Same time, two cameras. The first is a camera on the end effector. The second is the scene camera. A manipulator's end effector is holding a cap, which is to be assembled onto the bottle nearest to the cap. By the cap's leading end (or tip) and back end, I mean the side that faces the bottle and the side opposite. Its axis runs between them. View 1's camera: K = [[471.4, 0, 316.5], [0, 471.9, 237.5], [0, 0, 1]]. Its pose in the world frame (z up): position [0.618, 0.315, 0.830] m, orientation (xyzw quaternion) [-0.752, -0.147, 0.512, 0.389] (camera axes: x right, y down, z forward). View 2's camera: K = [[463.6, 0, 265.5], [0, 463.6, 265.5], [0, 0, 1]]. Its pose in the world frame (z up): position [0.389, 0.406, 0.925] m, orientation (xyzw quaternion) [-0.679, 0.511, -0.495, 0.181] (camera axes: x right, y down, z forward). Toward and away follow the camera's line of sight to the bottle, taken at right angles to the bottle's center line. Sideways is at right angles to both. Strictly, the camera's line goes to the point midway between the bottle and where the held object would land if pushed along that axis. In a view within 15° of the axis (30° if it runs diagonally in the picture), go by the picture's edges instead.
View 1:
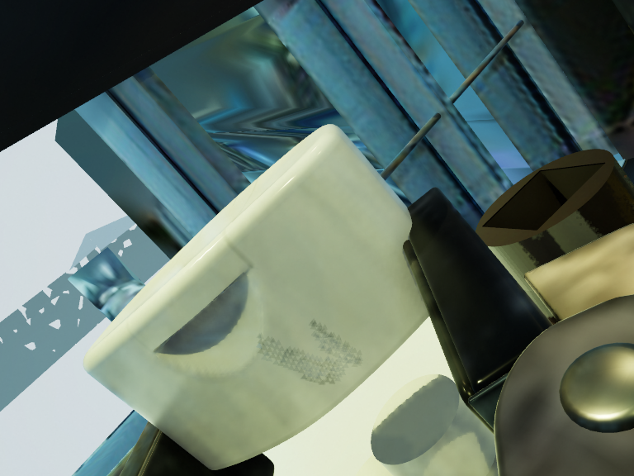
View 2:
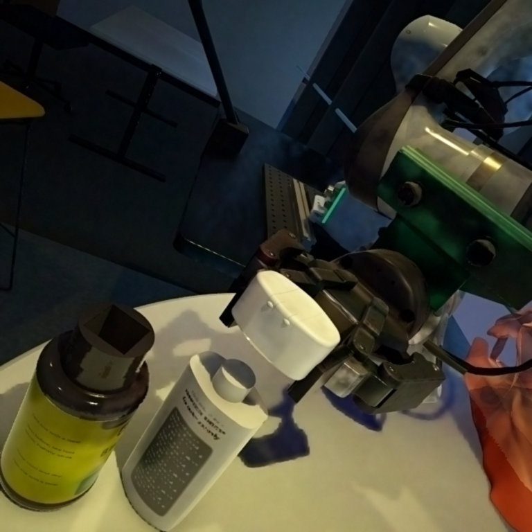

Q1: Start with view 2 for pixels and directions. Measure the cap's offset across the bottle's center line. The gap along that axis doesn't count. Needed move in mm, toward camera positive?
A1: 6 mm
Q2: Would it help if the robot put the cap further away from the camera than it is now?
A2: No
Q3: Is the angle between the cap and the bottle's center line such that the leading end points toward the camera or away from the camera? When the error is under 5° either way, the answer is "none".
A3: none
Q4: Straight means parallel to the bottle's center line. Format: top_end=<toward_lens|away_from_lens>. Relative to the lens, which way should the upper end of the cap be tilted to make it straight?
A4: top_end=toward_lens
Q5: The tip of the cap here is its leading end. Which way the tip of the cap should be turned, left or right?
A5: It should be turned to the right.
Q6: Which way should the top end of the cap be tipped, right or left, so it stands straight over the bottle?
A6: It should be tipped left.
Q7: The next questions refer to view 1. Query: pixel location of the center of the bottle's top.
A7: [411, 415]
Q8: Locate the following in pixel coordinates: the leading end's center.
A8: [319, 349]
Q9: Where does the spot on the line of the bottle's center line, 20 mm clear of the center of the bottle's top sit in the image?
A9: [334, 331]
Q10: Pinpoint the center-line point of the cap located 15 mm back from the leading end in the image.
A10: [246, 280]
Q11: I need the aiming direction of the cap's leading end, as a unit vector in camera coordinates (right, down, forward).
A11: [0.67, 0.70, 0.24]
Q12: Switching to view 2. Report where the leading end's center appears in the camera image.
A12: [271, 340]
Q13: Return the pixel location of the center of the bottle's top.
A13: [239, 373]
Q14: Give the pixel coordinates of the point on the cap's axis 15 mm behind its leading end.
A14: [289, 317]
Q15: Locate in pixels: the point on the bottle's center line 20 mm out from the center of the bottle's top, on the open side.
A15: [259, 344]
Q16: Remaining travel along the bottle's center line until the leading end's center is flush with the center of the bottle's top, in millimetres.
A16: 22 mm
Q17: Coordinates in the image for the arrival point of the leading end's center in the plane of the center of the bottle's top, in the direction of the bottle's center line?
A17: [248, 370]
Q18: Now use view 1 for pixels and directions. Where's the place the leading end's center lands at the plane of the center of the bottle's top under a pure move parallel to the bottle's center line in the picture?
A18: [410, 447]
